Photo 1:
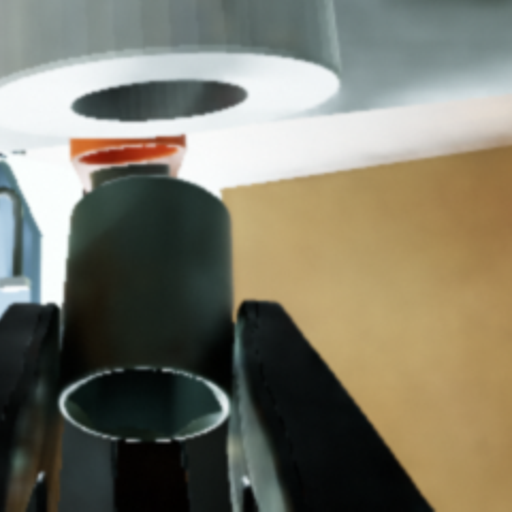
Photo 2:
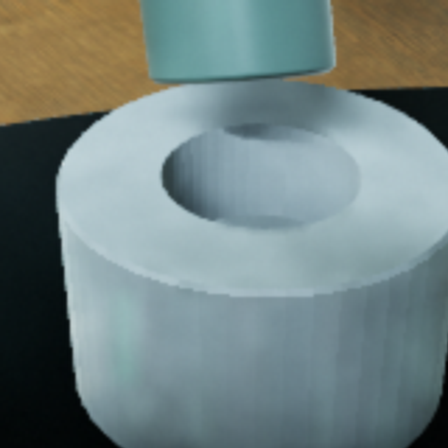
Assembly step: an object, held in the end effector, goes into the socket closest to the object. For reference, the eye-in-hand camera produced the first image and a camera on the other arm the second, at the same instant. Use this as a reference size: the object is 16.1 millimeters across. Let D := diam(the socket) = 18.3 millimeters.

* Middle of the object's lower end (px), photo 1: (151, 218)
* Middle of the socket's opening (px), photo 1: (159, 102)
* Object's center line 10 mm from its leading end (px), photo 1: (148, 310)
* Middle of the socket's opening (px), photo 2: (261, 174)
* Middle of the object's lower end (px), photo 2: (243, 76)
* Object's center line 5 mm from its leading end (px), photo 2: (237, 24)
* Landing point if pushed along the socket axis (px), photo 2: (243, 178)
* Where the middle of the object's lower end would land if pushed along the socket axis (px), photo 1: (143, 104)

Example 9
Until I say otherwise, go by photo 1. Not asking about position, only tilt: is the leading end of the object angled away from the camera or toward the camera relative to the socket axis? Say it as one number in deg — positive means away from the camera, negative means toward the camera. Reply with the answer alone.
26.1

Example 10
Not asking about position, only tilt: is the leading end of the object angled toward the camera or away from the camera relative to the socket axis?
Away

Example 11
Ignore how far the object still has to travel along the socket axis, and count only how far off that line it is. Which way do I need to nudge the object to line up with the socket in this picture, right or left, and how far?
Right, 1.7 mm

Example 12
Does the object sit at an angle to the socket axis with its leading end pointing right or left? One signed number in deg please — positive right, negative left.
4.6
